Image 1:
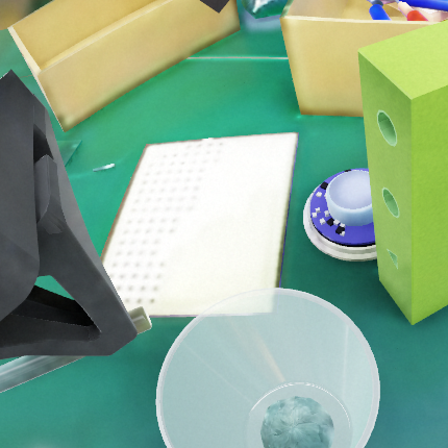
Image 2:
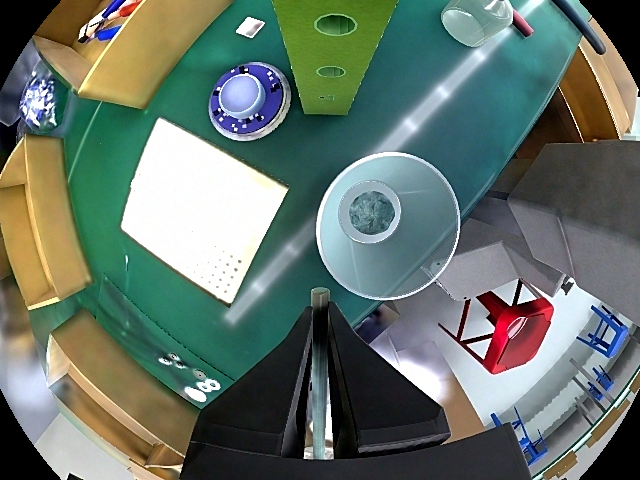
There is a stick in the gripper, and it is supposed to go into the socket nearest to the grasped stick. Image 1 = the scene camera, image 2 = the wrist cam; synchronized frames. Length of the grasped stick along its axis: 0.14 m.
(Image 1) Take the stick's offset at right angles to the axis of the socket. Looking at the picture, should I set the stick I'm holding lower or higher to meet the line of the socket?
lower
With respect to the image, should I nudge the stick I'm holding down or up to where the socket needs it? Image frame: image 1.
down
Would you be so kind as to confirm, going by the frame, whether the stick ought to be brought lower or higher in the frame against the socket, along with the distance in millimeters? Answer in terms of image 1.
Lower, 2 mm
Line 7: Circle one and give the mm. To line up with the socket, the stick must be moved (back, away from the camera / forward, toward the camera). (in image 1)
Forward, toward the camera, 1 mm
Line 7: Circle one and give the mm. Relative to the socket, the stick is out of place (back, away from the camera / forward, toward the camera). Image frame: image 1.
Back, away from the camera, 1 mm
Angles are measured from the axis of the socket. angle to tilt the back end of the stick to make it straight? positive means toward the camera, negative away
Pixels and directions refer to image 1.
-6°
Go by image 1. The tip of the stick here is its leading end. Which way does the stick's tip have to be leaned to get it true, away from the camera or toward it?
Toward
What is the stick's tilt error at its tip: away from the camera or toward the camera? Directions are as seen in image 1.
The tip is off by 6° away from the camera.
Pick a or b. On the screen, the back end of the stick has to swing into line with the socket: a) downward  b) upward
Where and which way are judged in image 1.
a
